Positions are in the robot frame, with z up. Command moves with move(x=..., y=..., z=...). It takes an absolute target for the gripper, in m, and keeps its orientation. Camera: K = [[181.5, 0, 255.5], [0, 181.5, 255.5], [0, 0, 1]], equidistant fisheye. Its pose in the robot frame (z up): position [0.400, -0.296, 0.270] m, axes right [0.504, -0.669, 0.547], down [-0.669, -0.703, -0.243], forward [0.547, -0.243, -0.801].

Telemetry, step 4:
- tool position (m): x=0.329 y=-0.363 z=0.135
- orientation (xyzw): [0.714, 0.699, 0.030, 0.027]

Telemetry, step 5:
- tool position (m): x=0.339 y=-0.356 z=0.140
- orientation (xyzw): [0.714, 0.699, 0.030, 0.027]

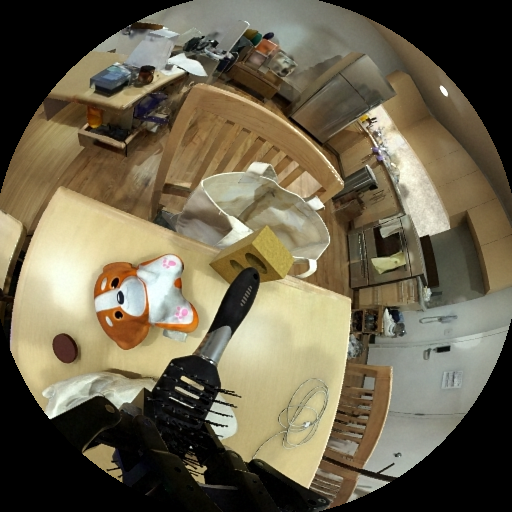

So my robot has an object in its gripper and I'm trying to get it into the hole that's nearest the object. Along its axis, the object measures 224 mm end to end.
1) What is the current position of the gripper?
x=0.339 y=-0.356 z=0.140
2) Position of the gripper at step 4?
x=0.329 y=-0.363 z=0.135
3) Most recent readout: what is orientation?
[0.714, 0.699, 0.030, 0.027]
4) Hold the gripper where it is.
move(x=0.339, y=-0.356, z=0.140)
